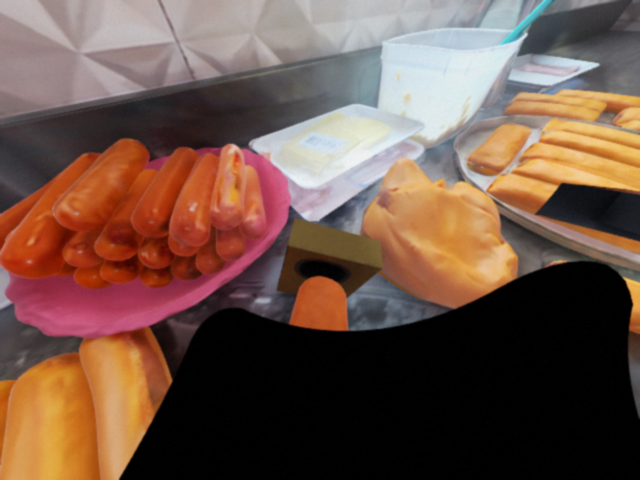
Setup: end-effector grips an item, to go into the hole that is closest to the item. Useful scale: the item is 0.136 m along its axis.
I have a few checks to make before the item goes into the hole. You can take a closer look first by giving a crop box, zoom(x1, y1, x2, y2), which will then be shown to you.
zoom(260, 220, 390, 350)
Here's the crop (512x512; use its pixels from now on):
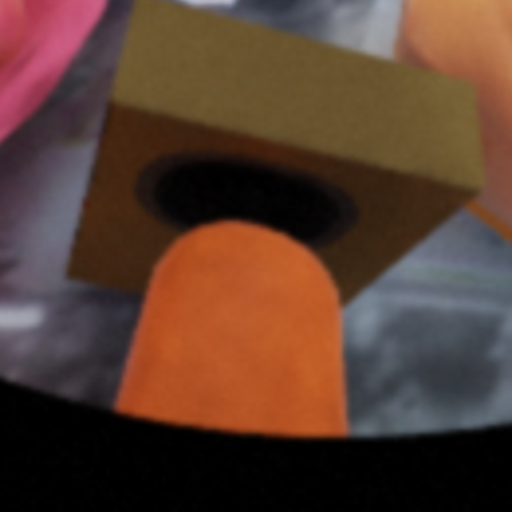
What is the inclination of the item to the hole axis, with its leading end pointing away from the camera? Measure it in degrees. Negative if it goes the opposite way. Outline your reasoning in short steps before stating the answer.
Leading end at (246, 232)
20 mm back along its center line: (233, 381)
If it were straight, that would be at (231, 382)
The difference has a component of 0.7 px toward the camera
At about 2.34 px/mm, that's 0.7 / 2.34 = 0.3 mm
Its rear end leans asin(0.3 / 20) = 1° that way, so its leading end points away from the camera
Answer: 1
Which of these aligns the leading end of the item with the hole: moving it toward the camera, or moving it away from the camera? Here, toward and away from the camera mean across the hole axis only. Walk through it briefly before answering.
Leading end at (246, 232), hole at (245, 206)
Gap along the axis ≈ 7.6 mm
Pushed straight in, it lands at (251, 184)
Its miss has a component of 23.0 px toward the camera
Scale that way ≈ 3.27 px/mm
Offset = 23.0 / 3.27 = 7.0 mm
Answer: away
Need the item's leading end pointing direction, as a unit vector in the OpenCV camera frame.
[0.09, -0.78, 0.62]
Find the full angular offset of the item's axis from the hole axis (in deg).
1 degree
